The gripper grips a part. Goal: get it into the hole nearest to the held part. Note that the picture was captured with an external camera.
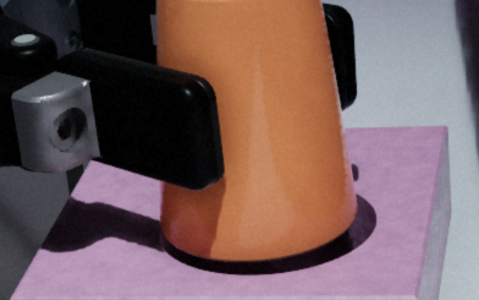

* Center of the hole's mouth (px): [267, 225]
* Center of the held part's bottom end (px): [258, 216]
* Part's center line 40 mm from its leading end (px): [241, 33]
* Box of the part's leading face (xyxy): [160, 173, 357, 263]
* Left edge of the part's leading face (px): [160, 226]
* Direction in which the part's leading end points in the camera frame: [0.13, 0.88, 0.45]
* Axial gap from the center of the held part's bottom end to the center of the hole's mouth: 1 mm
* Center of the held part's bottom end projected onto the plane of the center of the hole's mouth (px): [259, 222]
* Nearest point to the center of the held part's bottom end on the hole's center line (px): [266, 219]
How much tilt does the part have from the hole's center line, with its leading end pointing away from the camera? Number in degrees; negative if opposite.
1
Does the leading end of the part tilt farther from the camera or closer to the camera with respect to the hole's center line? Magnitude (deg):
Farther, 1°
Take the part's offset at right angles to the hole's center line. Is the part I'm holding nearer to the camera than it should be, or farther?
It's farther than it should be.
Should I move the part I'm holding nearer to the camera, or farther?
I should move it nearer.
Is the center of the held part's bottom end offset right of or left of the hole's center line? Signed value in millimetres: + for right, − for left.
-2
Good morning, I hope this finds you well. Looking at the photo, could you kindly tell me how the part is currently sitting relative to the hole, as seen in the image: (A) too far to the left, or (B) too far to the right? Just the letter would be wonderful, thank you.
A
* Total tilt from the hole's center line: 1°
